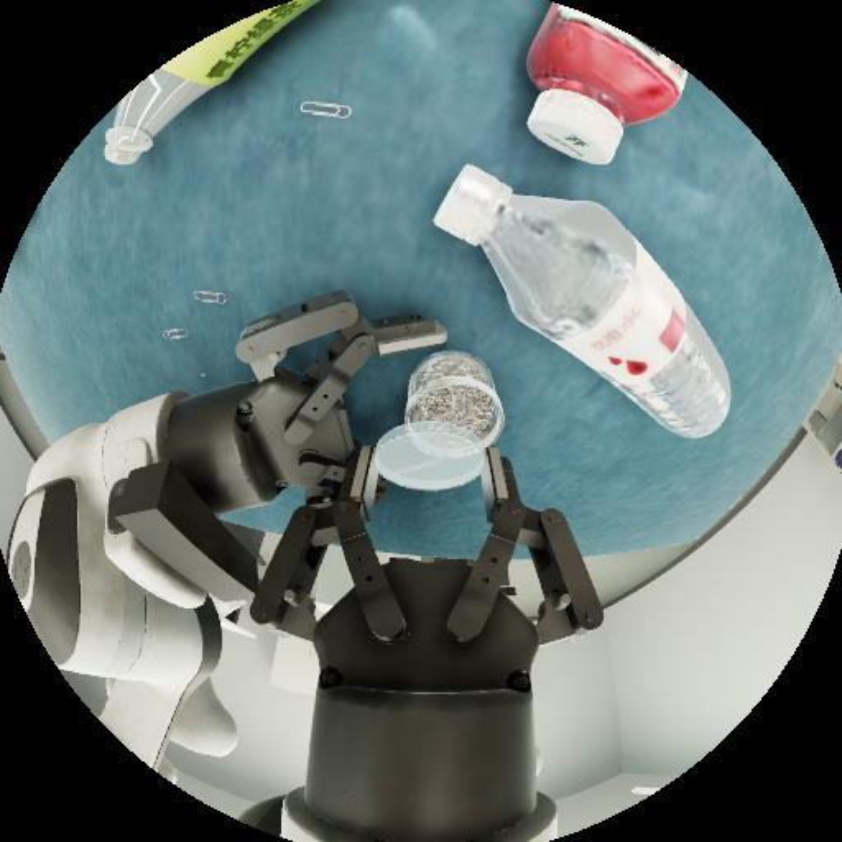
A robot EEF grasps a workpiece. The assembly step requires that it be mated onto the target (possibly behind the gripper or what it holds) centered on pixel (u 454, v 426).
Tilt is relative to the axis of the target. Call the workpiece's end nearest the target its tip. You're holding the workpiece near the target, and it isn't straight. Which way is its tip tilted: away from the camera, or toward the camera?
toward
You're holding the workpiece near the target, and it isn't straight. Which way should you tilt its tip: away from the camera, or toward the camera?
away
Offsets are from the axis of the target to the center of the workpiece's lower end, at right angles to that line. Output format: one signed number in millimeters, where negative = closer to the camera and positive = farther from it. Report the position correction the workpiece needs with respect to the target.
-10.2
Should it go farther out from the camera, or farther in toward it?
Farther in toward the camera, 10.2 mm.
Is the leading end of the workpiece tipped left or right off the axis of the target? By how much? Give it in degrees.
Right, 1.1 deg
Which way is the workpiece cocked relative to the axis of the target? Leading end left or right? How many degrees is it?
Right, 1.1 deg
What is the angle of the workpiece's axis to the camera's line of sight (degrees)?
57.0 deg
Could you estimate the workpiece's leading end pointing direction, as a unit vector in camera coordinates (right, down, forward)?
[0.03, -0.77, 0.64]
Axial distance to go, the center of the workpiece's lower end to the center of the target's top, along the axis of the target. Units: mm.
12.6 mm
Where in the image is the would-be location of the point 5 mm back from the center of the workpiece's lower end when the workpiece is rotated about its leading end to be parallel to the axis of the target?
[429, 461]
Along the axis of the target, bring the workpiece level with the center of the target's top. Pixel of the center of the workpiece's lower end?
[430, 439]
